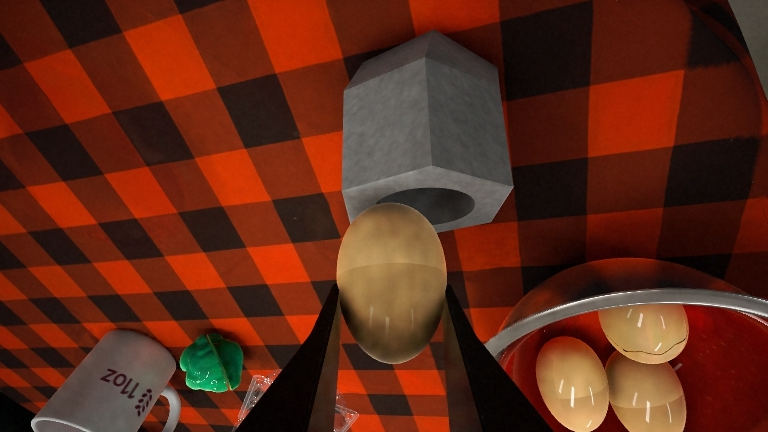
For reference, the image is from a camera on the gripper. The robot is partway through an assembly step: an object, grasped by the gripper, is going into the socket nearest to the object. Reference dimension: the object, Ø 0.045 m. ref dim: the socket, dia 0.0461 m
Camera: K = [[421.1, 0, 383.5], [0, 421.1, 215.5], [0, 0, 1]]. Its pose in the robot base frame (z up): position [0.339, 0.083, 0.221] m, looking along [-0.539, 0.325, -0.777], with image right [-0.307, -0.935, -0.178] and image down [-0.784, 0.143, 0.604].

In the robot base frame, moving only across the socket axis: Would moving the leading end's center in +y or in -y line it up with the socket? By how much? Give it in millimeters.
-y, 12.0 mm

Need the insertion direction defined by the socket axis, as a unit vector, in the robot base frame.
[0.54, 0.00, -0.84]

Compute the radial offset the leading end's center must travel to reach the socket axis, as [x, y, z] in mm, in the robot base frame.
[-11.2, -12.0, -7.2]

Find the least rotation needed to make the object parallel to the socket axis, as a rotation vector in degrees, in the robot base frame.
[0, 1, 0]

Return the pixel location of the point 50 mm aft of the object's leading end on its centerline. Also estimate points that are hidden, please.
[393, 323]

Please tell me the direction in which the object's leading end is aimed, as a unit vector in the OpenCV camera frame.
[-0.03, -0.94, 0.35]

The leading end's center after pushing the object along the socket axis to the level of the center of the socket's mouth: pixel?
[389, 202]

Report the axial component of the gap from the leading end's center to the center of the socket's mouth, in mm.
1.6 mm

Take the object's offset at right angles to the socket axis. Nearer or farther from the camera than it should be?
nearer

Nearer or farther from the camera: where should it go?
farther

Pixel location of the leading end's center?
[389, 205]

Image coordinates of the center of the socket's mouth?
[423, 208]

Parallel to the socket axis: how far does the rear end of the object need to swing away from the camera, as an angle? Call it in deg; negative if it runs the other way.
-1

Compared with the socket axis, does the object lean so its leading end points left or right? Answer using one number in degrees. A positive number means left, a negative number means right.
0

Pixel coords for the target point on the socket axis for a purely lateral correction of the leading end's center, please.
[424, 212]
